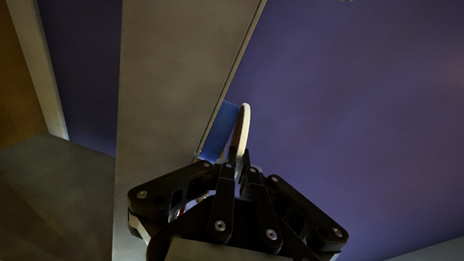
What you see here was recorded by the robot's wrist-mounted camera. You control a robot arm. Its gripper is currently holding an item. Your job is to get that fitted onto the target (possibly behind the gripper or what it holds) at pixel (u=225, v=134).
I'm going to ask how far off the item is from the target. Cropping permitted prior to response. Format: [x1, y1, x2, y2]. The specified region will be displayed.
[140, 40, 300, 200]
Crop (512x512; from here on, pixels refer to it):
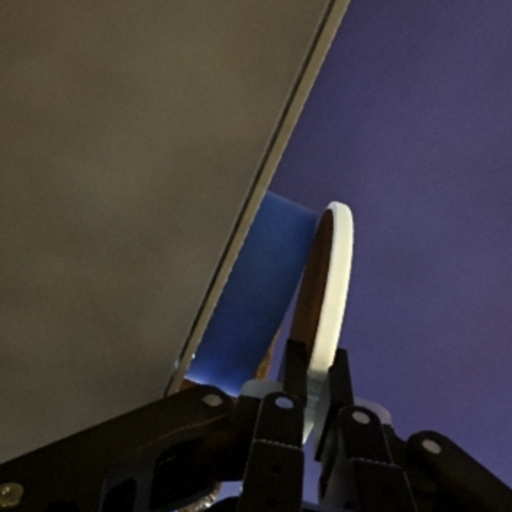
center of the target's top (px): (275, 302)
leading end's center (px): (301, 321)
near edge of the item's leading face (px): (315, 331)
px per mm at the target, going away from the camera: 0.2
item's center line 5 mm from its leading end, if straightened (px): (311, 325)
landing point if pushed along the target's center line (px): (278, 311)
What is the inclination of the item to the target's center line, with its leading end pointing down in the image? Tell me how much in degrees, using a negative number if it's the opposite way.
11
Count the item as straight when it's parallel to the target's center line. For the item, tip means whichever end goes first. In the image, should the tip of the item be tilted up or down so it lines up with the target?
up
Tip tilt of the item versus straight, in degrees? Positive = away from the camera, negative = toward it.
+5°
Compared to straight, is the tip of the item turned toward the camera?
No
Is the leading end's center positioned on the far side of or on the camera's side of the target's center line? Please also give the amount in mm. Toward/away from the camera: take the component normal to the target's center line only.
Can't tell exactly from this view: somewhere between 34 mm to the camera's side and 9 mm to the camera's side. A closer look or another angle would help.
